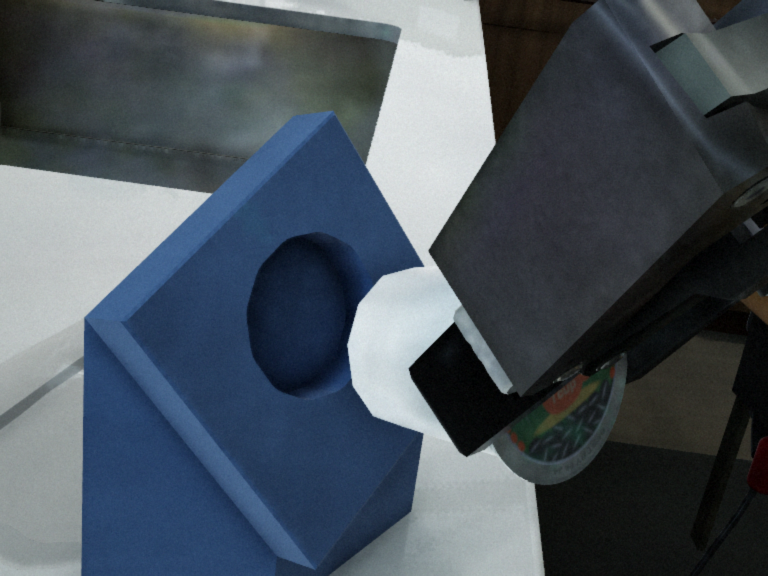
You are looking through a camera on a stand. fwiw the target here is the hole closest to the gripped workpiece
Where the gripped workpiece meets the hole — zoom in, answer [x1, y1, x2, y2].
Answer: [230, 170, 630, 570]
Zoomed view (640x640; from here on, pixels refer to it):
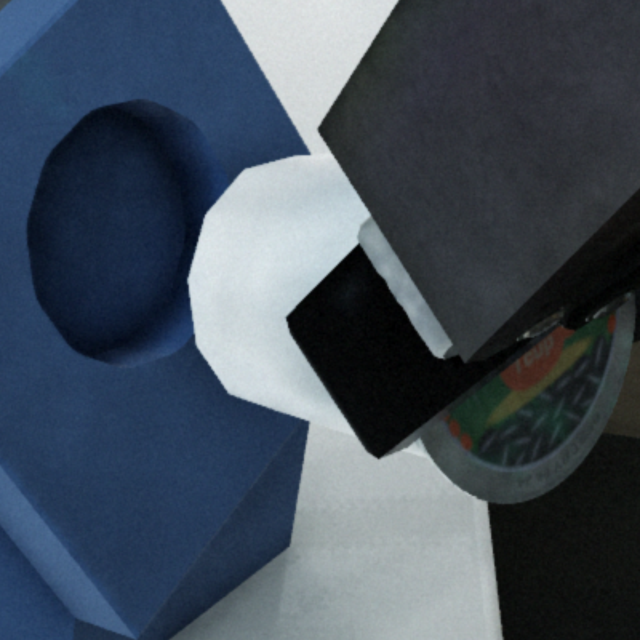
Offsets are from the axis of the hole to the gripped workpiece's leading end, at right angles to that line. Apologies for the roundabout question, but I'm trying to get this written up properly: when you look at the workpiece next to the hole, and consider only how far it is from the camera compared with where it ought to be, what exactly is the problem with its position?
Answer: It's too far from the camera
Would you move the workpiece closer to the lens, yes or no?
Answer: Yes
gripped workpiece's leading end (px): (278, 282)
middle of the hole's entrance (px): (135, 233)
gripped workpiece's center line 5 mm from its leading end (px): (302, 285)
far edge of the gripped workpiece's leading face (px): (362, 290)
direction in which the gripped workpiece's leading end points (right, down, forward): [-0.69, -0.03, 0.72]
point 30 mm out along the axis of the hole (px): (277, 245)
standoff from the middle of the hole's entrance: 15 mm
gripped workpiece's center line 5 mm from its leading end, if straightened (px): (302, 285)
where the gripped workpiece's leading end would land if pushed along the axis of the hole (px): (210, 275)
